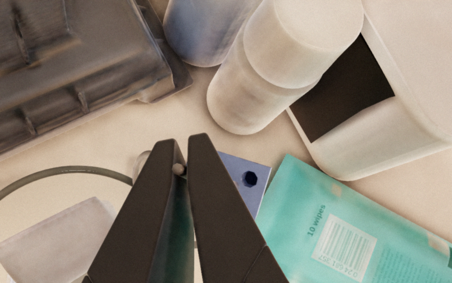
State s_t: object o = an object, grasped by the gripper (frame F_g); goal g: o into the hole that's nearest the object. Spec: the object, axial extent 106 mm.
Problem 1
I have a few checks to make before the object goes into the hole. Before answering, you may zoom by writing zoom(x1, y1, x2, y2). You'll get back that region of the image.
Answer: zoom(190, 130, 290, 230)
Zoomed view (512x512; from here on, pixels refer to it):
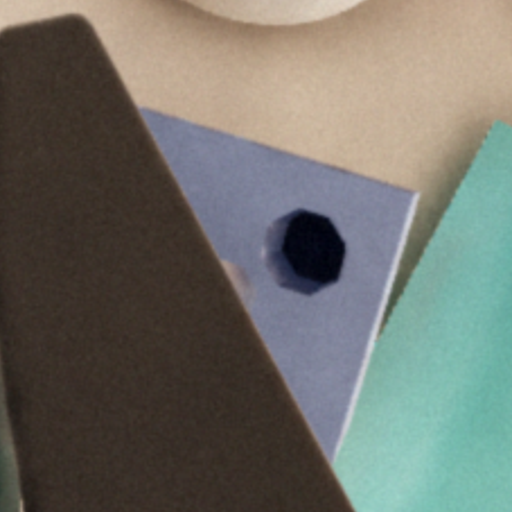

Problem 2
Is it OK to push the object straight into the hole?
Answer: Not yet. Swing the object's tail end 4° down in the image, pivoting on its leading end. Move the object 6.2 mm right and 3.1 mm up in the image. Then push it straight in.
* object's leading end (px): [222, 293]
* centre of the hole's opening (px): [304, 252]
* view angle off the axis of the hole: 4°
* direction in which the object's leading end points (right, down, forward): [0.11, 0.12, 0.99]

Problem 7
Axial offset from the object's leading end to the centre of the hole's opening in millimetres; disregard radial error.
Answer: Can't tell exactly when looking along the axis: about 2 to 23 mm. A look from the side would help.
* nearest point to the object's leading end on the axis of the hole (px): [301, 253]
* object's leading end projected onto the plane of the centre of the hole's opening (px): [226, 291]
